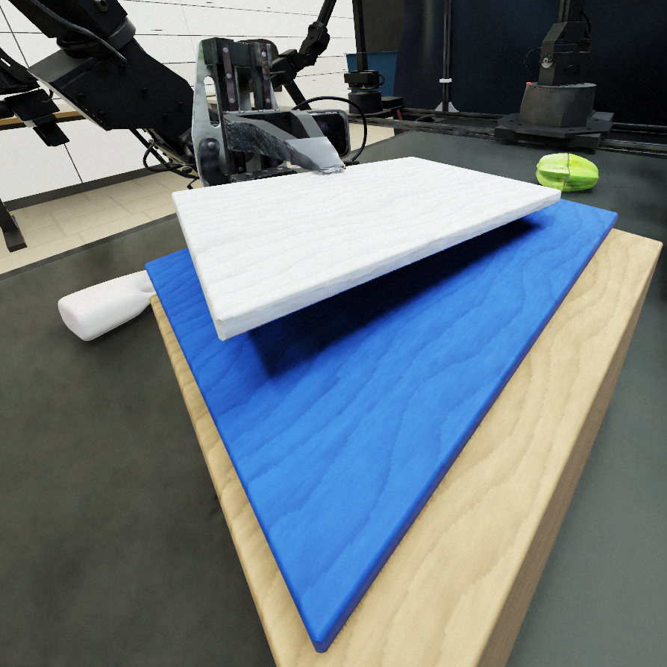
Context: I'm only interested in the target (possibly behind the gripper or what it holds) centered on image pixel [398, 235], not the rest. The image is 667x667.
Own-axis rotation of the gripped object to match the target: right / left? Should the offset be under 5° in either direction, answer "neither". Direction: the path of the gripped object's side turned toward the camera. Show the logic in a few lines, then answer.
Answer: Across its lower end, its midline runs from (187, 248) to (470, 180)
Matched to the target, that would run from (193, 258) to (459, 177)
So it's rolled about 7° left
So: Right
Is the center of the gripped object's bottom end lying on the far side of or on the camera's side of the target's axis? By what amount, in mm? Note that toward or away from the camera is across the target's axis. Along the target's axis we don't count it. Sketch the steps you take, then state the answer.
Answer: Lower end at (370, 204), target at (398, 235)
Gap along the axis ≈ 14.7 mm
Pushed straight on, it lands at (373, 233)
Its miss has a component of 3.9 px away from the camera
Scale that way ≈ 1.18 px/mm
Offset = 3.9 / 1.18 = 3.3 mm
So: 3.3 mm to the far side
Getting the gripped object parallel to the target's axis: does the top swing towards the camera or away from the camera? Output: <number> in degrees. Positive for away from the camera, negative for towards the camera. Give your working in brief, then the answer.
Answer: If it were straight, the gripped object would be seen about 65° from end-on
It's seen about 71° from end-on
Its top leans 71 - 65 = 6° away from the camera, so its lower end points towards the camera
So: -6
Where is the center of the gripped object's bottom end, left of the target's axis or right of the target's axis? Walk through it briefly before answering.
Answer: Lower end at (370, 204), target at (398, 235)
Gap along the axis ≈ 14.7 mm
Pushed straight on, it lands at (373, 233)
Its miss has a component of 25.1 px left
Scale that way ≈ 2.26 px/mm
Offset = 25.1 / 2.26 = 11.1 mm
So: Left
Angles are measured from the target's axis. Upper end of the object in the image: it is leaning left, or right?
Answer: right
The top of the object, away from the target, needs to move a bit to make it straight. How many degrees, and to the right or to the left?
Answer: 3° to the left
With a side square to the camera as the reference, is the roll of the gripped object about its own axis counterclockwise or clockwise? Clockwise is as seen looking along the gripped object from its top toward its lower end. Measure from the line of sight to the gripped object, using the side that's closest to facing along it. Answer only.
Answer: Counterclockwise
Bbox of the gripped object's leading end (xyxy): [173, 165, 560, 346]
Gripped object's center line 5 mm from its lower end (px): (370, 193)
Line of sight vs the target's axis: 59°
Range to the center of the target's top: 13.9 cm
